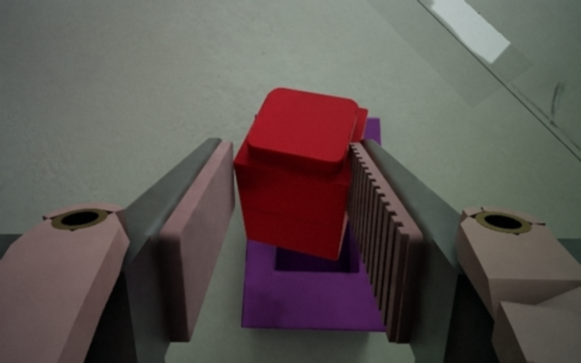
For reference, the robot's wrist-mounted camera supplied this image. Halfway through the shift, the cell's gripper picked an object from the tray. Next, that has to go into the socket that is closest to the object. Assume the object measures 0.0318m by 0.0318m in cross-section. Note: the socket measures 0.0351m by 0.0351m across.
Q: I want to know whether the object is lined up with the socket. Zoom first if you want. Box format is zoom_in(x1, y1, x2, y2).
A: zoom_in(130, 60, 410, 340)
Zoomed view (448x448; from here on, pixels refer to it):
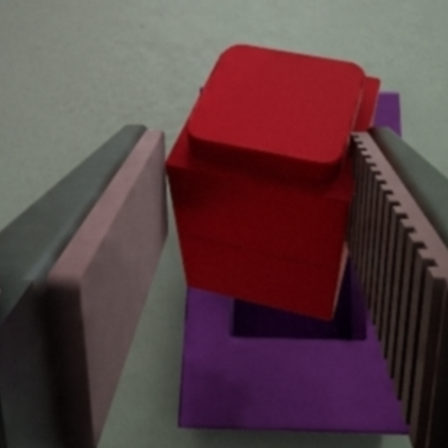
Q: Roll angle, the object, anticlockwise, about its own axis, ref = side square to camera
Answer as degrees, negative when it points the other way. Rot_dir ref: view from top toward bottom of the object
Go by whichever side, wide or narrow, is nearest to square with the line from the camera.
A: -14.0
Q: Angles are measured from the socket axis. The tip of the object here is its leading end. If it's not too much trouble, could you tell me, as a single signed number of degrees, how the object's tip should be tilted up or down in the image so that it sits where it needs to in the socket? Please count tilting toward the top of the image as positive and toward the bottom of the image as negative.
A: +19.8°
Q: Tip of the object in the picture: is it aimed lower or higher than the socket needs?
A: lower
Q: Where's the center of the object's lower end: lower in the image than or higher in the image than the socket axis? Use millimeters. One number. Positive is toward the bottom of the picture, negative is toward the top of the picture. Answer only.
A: 0
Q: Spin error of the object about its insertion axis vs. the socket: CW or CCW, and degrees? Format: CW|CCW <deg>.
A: CW 14.2
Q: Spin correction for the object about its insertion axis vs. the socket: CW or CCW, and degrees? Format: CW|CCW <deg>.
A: CCW 14.2
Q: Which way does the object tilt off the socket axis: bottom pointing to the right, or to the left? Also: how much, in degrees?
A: 0.7° right
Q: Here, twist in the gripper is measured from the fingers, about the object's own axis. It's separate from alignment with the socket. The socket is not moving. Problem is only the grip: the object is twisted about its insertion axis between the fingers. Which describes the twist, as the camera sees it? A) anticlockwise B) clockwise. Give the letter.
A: B
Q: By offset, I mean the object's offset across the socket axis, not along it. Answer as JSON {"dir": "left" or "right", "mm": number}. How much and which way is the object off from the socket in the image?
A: {"dir": "left", "mm": 6}
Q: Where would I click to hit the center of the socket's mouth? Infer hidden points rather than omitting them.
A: (297, 271)
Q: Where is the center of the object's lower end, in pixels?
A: (276, 244)
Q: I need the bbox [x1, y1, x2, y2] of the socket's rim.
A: [228, 206, 366, 340]
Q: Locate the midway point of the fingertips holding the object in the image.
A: (256, 185)
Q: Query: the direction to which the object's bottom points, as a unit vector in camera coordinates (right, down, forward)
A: [0.01, 0.64, 0.77]
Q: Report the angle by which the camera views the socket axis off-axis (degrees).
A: 13.9
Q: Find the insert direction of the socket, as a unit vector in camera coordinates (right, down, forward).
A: [0.00, 0.34, 0.94]
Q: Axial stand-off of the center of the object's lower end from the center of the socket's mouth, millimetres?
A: Hard to tell from nearly end-on: roughly 20 to 38 mm. A side view would settle it.
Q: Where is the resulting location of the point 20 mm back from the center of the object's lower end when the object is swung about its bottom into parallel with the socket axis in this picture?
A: (279, 216)
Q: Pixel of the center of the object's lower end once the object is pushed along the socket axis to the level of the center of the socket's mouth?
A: (273, 271)
